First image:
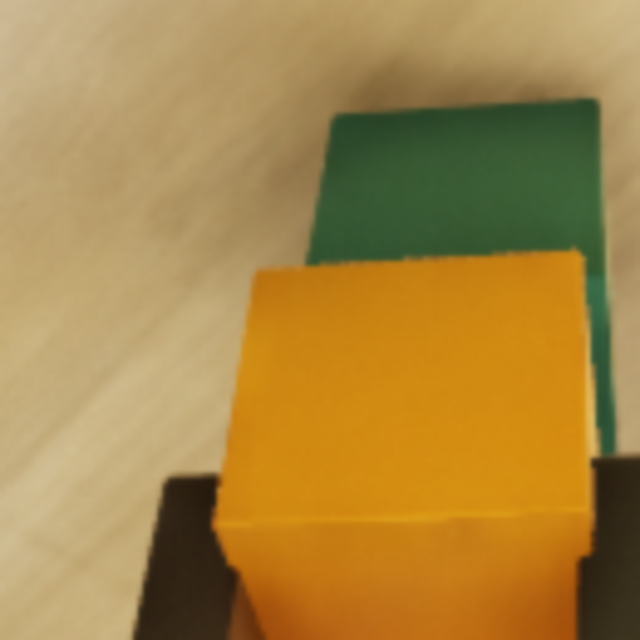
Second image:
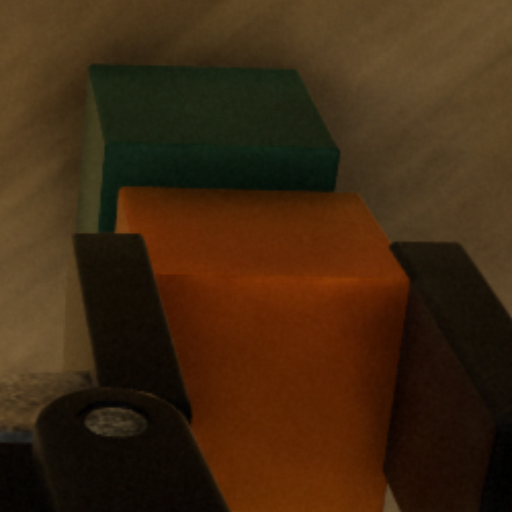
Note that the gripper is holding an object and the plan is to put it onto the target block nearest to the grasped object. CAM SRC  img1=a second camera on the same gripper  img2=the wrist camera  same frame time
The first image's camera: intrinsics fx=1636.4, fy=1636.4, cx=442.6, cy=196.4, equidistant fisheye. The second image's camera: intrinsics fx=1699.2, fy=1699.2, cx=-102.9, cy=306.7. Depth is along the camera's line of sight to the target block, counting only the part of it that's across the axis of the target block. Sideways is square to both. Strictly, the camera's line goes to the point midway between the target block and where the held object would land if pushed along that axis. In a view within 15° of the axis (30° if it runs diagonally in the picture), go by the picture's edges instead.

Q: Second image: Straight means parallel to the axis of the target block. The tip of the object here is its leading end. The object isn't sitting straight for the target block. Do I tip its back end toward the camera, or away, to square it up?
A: Away
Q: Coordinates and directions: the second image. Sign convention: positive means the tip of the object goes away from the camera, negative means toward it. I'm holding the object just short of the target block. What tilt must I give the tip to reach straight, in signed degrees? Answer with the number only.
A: -5
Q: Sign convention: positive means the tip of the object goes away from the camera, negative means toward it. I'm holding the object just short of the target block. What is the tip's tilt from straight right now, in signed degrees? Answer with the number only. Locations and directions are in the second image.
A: 5
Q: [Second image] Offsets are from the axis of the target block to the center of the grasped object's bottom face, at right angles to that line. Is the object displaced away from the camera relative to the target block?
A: Yes
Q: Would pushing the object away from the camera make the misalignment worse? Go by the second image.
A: Yes
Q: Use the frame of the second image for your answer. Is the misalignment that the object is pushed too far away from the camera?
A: Yes
